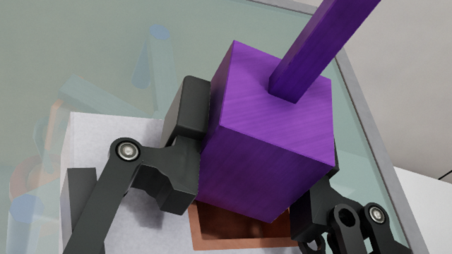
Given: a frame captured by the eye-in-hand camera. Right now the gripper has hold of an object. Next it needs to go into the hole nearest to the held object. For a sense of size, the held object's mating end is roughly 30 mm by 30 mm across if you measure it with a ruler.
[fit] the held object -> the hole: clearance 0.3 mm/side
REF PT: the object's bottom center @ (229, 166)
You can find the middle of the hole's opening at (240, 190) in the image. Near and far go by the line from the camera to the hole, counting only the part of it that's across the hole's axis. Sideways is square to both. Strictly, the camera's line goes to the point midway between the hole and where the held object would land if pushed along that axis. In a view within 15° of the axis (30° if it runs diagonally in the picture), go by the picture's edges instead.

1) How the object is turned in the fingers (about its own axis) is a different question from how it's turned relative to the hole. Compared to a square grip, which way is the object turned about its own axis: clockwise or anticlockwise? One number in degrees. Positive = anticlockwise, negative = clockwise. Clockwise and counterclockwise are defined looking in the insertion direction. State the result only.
-5
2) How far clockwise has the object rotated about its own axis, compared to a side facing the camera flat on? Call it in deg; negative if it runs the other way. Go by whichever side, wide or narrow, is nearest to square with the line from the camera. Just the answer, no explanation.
-24
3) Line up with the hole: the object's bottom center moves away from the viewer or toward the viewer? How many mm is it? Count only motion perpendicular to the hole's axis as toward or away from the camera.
toward, 2 mm
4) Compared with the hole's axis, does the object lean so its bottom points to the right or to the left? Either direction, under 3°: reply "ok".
ok
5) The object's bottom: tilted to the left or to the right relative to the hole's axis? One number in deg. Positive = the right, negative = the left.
+1
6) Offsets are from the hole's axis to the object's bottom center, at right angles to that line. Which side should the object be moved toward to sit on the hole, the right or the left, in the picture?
right
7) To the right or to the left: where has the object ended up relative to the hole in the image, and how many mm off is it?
To the left, 7 mm
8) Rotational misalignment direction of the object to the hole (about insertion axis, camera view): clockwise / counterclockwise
clockwise
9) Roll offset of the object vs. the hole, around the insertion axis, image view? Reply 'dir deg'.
cw 19
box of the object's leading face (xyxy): [173, 113, 275, 224]
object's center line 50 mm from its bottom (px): (315, 55)
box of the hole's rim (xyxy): [187, 145, 295, 240]
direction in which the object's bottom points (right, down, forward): [-0.38, 0.56, 0.73]
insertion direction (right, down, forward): [-0.39, 0.56, 0.74]
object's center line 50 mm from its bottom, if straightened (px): (317, 56)
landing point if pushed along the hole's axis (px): (225, 171)
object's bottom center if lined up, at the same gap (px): (245, 186)
